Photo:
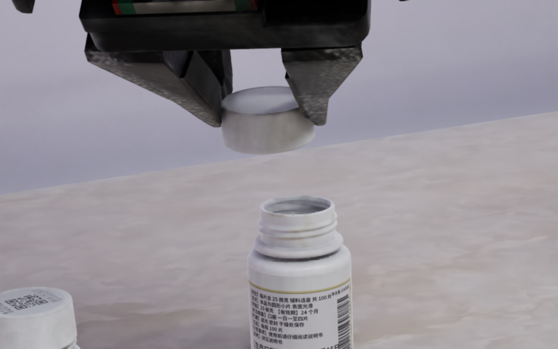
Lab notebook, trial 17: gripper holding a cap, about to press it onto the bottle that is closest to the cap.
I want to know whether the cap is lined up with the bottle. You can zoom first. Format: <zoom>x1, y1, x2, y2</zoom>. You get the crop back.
<zoom>110, 60, 360, 310</zoom>
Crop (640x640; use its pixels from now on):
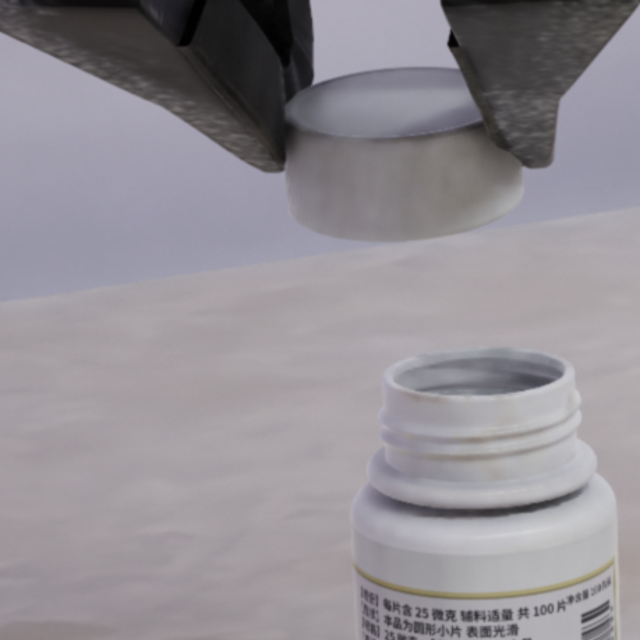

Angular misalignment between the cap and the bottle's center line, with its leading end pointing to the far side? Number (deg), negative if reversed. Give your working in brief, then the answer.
If it were straight, the cap would be seen about 77° from end-on
It's seen about 70° from end-on
Its top leans 77 - 70 = 7° to the near side, so its leading end points to the far side
=> 7

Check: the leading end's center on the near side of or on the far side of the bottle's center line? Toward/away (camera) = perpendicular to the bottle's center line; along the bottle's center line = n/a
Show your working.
Leading end at (405, 200), bottle at (478, 371)
Gap along the axis ≈ 24.8 mm
Pushed straight on, it lands at (413, 397)
Its miss has a component of 23.3 px to the near side
Scale that way ≈ 2.19 px/mm
Offset = 23.3 / 2.19 = 10.6 mm
=> Near side

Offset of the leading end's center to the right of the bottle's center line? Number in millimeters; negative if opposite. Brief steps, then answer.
Leading end at (405, 200), bottle at (478, 371)
Gap along the axis ≈ 24.8 mm
Pushed straight on, it lands at (413, 397)
Its miss has a component of 65.4 px left
Scale that way ≈ 8.01 px/mm
Offset = 65.4 / 8.01 = 8.2 mm
=> -8.2
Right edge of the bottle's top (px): (575, 367)
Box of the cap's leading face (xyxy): [288, 161, 523, 242]
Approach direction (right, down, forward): [0.04, 0.97, 0.25]
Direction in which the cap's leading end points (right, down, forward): [0.07, 0.93, 0.36]
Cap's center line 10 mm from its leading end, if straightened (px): (402, 119)
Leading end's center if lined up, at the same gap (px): (471, 179)
